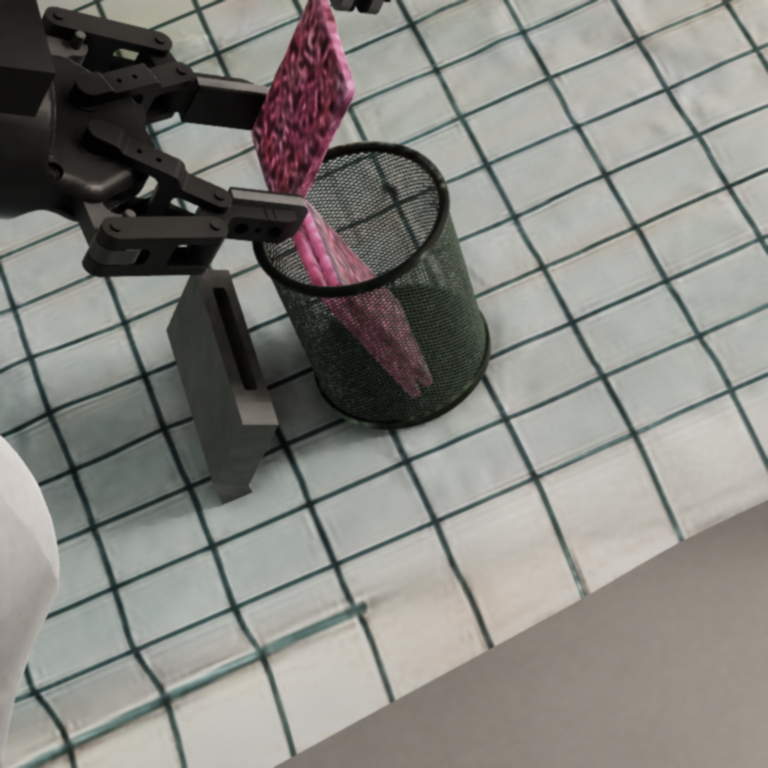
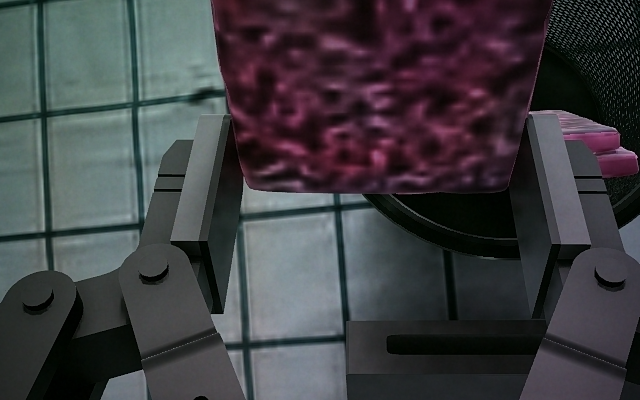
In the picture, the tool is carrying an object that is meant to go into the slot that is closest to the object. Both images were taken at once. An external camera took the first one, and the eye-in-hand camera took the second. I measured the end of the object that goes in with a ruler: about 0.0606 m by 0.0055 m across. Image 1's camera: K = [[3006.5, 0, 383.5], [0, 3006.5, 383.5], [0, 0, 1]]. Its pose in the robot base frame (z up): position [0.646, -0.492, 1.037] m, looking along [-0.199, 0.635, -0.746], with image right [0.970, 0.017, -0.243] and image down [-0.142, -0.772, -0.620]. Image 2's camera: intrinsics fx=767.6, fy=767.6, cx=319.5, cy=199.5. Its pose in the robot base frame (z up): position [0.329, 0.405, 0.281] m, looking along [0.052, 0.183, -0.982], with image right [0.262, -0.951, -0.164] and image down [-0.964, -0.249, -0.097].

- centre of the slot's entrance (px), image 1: (234, 338)
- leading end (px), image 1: (269, 183)
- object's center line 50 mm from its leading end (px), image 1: (304, 104)
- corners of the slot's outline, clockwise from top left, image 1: (211, 287), (225, 287), (258, 390), (244, 390)
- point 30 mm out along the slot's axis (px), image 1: (255, 293)
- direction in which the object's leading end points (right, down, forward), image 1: [-0.33, 0.64, 0.69]
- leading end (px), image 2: (376, 188)
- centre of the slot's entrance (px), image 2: (493, 344)
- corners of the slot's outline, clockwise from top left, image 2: (385, 334), (599, 334), (603, 354), (386, 354)
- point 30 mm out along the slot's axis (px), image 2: (506, 288)
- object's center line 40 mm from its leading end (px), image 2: (378, 52)
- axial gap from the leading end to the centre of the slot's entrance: 66.4 mm
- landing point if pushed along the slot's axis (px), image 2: (376, 333)
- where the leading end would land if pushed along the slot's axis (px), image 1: (224, 283)
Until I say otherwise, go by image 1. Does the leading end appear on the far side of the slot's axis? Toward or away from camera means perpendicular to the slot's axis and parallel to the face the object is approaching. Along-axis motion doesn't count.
yes
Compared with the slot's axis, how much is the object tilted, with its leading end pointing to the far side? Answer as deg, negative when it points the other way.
+0.6
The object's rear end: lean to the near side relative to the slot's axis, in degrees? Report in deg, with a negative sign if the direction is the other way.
+0.6
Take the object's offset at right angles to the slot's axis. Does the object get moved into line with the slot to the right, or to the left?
right
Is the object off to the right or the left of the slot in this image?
The left
